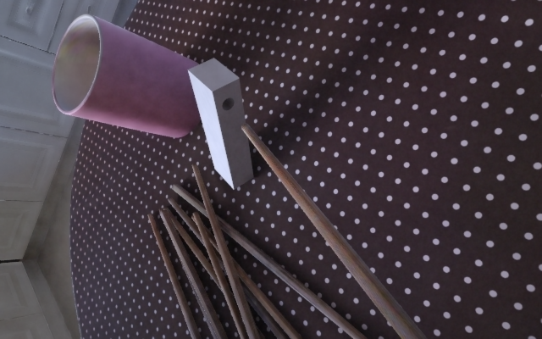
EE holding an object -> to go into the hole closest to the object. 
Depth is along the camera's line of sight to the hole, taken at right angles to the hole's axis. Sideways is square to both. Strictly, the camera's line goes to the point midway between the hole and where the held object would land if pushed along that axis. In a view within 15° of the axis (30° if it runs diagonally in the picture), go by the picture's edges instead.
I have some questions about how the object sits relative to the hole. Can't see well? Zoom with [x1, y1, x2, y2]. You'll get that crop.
[190, 70, 290, 170]
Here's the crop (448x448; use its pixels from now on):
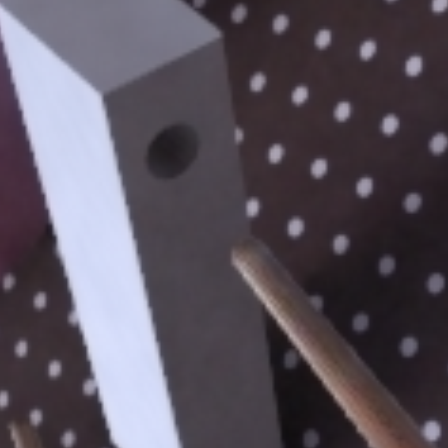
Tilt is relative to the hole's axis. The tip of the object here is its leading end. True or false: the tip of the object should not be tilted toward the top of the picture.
True
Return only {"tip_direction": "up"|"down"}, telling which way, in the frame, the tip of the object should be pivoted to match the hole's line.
{"tip_direction": "down"}
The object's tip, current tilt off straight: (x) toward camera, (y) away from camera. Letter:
y
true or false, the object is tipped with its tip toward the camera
false
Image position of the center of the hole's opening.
(172, 151)
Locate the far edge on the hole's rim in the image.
(189, 166)
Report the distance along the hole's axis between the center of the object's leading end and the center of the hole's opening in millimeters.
21.9 mm
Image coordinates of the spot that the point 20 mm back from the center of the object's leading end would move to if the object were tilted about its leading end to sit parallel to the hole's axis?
(332, 329)
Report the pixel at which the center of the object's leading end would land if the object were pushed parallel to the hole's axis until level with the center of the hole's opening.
(160, 174)
